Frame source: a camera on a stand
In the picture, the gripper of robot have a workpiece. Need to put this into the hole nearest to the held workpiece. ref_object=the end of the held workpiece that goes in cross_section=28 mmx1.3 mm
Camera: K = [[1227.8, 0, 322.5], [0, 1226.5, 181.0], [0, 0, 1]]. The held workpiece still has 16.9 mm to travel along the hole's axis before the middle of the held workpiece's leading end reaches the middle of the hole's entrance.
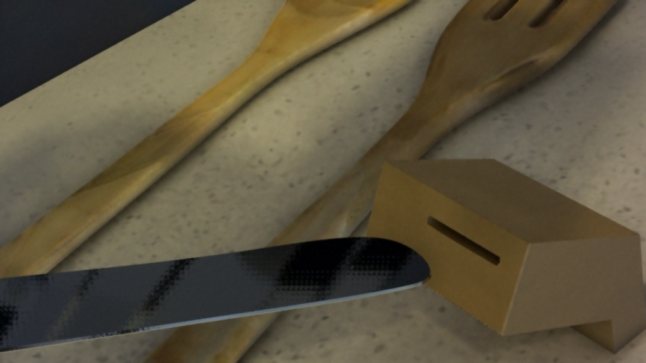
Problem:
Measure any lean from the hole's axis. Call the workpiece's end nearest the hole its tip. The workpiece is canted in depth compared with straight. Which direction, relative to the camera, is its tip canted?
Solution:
Toward the camera

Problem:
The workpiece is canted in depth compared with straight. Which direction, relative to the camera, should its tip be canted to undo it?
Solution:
Away from the camera

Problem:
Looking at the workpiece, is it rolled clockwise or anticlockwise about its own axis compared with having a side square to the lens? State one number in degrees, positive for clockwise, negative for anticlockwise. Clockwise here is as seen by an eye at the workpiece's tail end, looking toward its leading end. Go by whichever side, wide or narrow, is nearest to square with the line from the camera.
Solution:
+36

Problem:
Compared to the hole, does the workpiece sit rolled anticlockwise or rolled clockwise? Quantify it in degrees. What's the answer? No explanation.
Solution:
clockwise, 4 degrees

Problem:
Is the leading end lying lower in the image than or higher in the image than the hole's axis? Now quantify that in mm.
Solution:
lower, 3.2 mm

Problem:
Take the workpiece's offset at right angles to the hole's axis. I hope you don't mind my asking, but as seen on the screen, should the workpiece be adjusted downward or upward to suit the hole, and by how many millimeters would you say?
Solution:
Upward, 3.2 mm
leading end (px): (420, 255)
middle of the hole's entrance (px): (462, 240)
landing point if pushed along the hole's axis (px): (463, 251)
